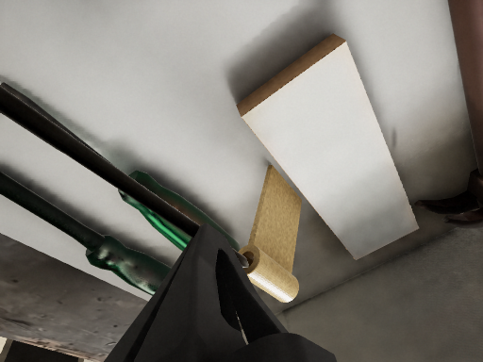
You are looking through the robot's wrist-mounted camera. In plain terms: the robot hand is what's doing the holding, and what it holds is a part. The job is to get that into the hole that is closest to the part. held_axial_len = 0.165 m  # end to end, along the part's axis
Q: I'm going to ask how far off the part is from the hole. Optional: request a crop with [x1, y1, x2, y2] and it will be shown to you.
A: [210, 230, 310, 330]
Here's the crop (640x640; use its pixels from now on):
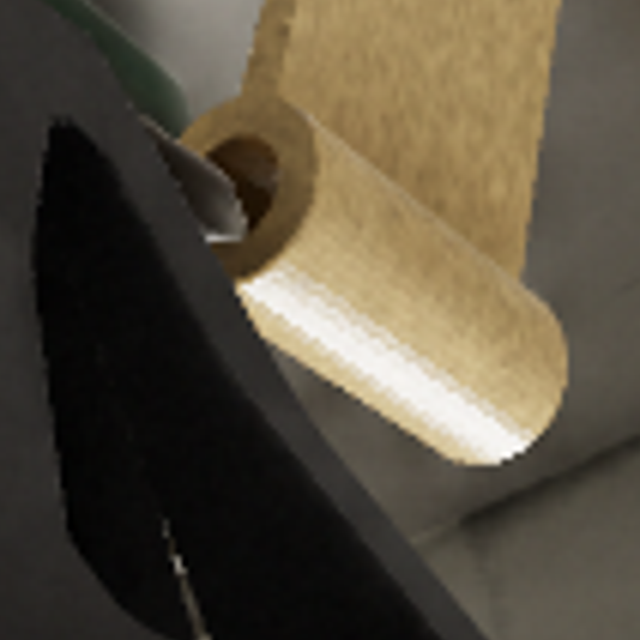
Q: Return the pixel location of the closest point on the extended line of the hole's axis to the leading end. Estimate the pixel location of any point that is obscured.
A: (222, 181)
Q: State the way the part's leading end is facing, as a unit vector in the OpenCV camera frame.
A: [0.64, 0.58, 0.51]
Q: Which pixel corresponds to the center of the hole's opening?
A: (232, 188)
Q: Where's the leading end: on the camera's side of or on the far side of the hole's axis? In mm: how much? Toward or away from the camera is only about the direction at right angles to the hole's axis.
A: camera's side, 5 mm
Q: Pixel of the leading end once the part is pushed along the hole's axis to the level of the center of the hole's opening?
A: (248, 237)
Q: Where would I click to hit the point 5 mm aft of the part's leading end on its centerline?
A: (199, 204)
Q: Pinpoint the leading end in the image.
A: (238, 230)
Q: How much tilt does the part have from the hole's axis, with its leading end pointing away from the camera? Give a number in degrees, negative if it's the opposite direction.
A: -6
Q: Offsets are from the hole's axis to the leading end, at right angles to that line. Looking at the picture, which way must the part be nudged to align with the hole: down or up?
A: Up
